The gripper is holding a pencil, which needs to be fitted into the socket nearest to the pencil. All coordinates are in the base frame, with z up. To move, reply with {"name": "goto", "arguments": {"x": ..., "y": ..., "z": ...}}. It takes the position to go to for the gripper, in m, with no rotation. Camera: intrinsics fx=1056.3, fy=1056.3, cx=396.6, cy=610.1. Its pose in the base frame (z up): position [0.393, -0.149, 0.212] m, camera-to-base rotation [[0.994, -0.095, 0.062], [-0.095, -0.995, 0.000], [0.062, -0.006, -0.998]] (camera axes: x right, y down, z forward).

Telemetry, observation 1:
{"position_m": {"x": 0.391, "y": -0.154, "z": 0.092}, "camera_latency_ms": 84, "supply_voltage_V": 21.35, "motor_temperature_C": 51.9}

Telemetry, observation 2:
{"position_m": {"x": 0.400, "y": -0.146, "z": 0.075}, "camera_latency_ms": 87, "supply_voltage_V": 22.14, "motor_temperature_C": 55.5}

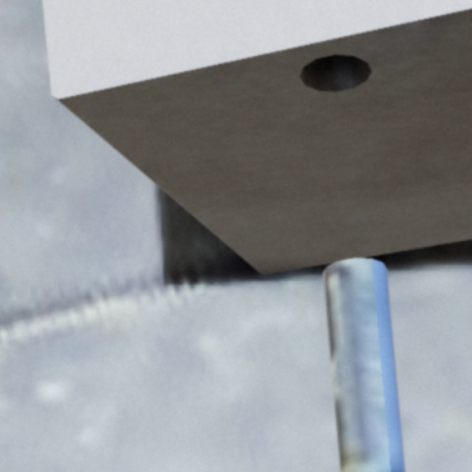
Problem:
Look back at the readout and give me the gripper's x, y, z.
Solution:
{"x": 0.400, "y": -0.146, "z": 0.075}
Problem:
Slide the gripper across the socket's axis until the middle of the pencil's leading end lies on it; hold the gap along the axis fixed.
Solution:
{"name": "goto", "arguments": {"x": 0.400, "y": -0.146, "z": 0.077}}
